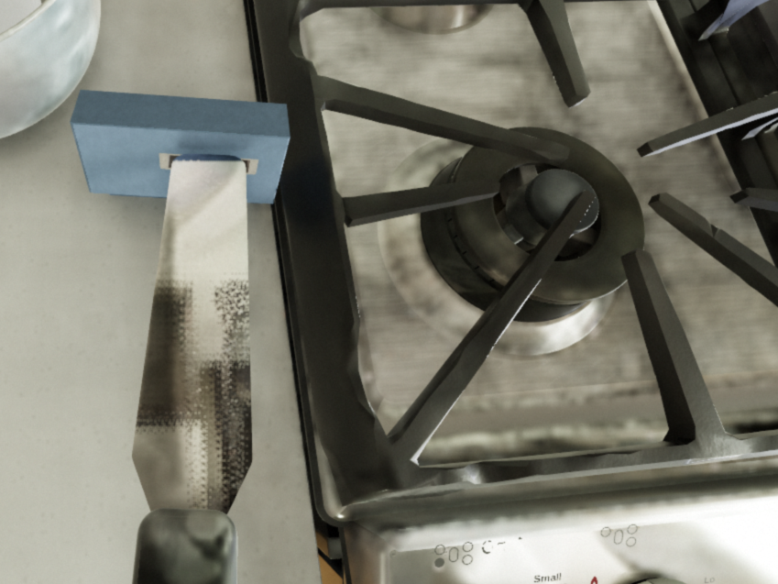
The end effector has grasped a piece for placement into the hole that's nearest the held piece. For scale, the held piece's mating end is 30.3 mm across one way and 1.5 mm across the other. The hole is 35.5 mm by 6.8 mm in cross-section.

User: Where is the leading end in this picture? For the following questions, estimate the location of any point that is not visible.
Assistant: (209, 155)
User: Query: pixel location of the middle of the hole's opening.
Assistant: (208, 164)
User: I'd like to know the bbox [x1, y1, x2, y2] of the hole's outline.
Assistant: [167, 155, 250, 173]
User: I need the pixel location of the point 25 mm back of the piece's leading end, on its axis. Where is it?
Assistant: (206, 199)
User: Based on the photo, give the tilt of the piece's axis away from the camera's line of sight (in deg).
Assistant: 38
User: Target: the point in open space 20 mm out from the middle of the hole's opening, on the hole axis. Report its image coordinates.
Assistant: (207, 197)
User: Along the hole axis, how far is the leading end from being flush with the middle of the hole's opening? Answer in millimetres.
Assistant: 4.1 mm
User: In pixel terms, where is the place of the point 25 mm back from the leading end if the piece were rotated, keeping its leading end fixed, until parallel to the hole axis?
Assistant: (207, 198)
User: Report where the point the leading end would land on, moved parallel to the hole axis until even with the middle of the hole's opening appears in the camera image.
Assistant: (209, 149)
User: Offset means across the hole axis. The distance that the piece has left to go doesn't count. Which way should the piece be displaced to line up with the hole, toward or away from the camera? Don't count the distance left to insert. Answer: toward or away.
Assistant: away
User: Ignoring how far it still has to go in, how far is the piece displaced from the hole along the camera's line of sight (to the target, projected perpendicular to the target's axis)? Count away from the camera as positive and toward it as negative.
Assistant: -7.5 mm
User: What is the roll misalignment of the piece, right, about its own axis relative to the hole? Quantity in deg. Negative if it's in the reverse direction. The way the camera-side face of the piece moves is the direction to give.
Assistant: -2
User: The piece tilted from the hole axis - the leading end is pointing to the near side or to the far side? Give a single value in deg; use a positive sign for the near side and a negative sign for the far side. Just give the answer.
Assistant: +1
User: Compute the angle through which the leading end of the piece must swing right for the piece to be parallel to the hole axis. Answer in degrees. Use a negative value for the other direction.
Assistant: 0
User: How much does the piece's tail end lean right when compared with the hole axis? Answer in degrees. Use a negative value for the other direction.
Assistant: 0
